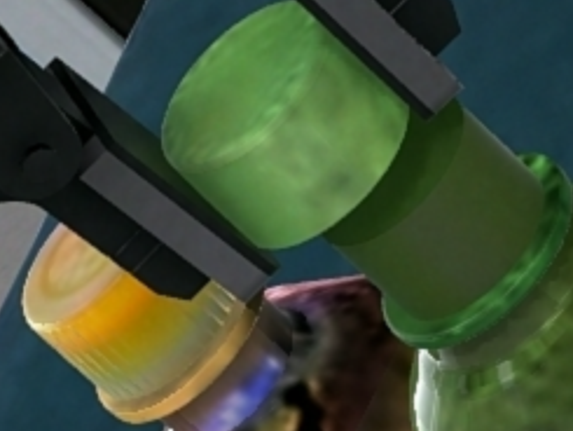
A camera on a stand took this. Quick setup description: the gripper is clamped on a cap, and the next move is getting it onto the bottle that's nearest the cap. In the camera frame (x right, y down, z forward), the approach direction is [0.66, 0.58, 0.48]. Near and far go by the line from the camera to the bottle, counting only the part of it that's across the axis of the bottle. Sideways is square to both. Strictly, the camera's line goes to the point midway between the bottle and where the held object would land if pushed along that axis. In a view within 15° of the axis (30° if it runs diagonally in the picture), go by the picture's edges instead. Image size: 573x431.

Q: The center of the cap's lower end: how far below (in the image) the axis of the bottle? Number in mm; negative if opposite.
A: +5.5

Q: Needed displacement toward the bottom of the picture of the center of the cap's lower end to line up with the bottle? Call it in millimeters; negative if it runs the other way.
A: -5.5

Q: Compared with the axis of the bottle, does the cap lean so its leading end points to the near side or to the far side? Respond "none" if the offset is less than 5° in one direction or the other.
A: none

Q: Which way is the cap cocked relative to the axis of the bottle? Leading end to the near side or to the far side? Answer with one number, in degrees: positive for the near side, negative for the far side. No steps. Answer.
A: -1.4

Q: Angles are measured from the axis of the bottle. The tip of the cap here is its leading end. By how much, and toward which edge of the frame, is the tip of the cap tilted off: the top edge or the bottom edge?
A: 1.6° toward the bottom edge

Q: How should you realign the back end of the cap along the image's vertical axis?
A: Tilt it down
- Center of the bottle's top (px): (389, 168)
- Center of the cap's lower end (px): (324, 163)
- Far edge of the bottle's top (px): (356, 138)
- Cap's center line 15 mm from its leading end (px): (253, 94)
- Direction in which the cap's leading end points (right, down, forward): [0.63, 0.59, 0.50]
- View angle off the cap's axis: 61.2°
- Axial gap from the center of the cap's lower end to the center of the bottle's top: 8.2 mm
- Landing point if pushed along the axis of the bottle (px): (363, 199)
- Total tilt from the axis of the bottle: 2.1°
